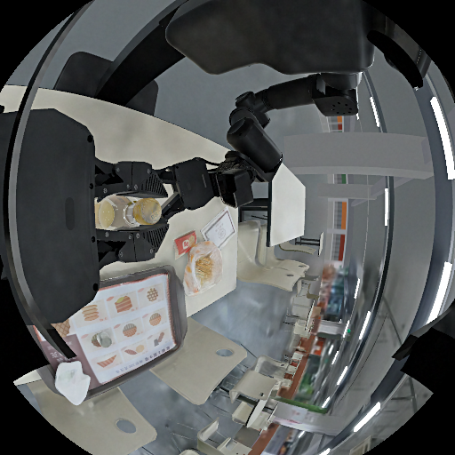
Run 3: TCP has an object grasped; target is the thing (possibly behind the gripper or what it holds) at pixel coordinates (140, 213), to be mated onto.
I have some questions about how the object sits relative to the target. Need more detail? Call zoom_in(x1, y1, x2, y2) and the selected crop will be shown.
zoom_in(110, 170, 210, 270)
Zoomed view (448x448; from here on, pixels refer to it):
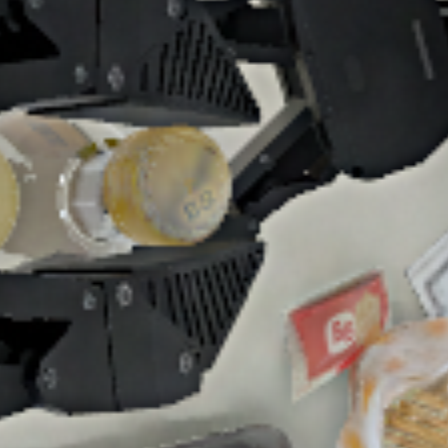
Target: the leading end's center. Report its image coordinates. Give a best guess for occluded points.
(151, 187)
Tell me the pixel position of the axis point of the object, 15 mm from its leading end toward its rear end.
(183, 185)
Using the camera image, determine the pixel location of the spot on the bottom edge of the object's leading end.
(154, 245)
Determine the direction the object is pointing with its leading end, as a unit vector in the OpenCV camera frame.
[-0.85, -0.04, 0.52]
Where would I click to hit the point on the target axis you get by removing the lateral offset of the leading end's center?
(137, 196)
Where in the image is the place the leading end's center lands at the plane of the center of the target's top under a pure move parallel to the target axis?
(149, 187)
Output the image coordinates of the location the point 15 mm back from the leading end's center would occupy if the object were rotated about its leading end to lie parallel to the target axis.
(181, 185)
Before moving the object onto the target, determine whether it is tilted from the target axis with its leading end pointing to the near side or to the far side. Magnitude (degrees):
near side, 2°
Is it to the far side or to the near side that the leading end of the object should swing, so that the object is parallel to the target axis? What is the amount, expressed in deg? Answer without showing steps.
far side, 2°
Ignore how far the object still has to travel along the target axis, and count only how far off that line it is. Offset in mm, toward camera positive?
-4.5 mm
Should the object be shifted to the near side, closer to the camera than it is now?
Yes
